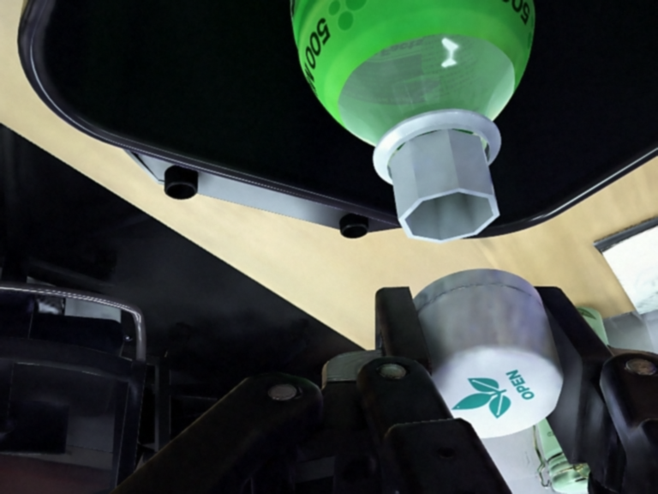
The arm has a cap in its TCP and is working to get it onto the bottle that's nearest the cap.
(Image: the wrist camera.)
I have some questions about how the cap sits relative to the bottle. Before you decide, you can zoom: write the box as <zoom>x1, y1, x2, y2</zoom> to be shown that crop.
<zoom>280, 110, 650, 480</zoom>
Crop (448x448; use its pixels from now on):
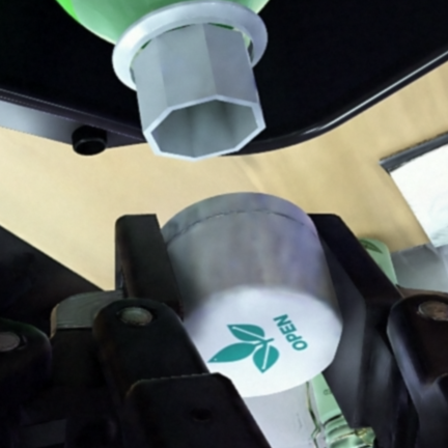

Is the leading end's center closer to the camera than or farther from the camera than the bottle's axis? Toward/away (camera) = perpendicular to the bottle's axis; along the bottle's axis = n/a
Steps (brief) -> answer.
Leading end at (232, 251), bottle at (204, 130)
Gap along the axis ≈ 28.5 mm
Pushed straight on, it lands at (206, 116)
Its miss has a component of 13.1 px closer to the camera
Scale that way ≈ 2.64 px/mm
Offset = 13.1 / 2.64 = 5.0 mm
Answer: closer

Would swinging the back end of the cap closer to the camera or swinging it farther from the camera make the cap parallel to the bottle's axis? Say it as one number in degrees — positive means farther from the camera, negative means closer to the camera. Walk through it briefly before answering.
If it were straight, the cap would be seen about 67° from end-on
It's seen about 48° from end-on
Its back end leans 67 - 48 = 19° closer to the camera, so its leading end points farther from the camera
Answer: 19
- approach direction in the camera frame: [-0.08, -0.87, 0.49]
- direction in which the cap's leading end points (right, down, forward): [-0.01, -0.66, 0.75]
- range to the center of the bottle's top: 18.2 cm
